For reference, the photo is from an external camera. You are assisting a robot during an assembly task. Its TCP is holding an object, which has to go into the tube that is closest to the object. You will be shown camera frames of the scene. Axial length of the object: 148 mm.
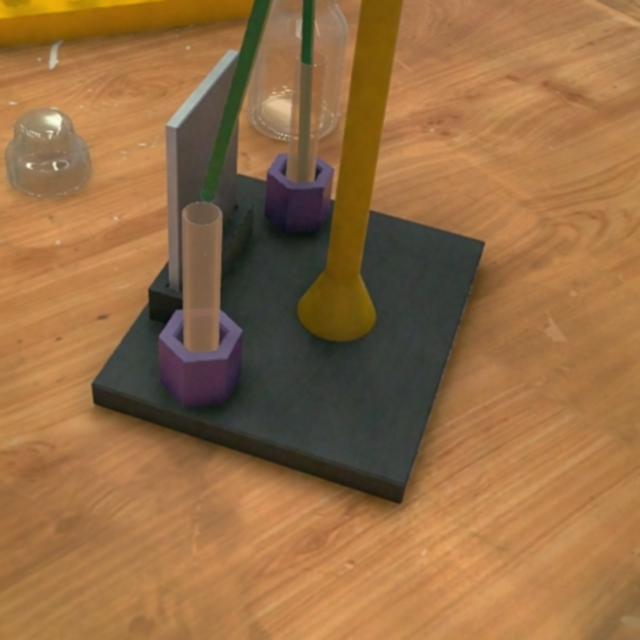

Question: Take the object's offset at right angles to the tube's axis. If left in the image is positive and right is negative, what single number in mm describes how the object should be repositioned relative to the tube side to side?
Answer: +1.4 mm

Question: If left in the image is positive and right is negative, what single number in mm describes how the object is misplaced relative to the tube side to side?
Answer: -1.4 mm

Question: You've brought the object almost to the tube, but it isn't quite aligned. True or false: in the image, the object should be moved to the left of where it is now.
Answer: True

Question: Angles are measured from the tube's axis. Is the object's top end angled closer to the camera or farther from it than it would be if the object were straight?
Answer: It's angled closer to the camera.

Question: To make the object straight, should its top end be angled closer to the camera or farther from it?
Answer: It should be angled farther from the camera.

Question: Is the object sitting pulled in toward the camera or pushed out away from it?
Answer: Pushed out away from the camera, 2.1 mm.

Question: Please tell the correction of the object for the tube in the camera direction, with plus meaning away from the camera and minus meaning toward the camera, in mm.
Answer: -2.1 mm

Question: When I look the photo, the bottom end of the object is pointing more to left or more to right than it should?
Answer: left
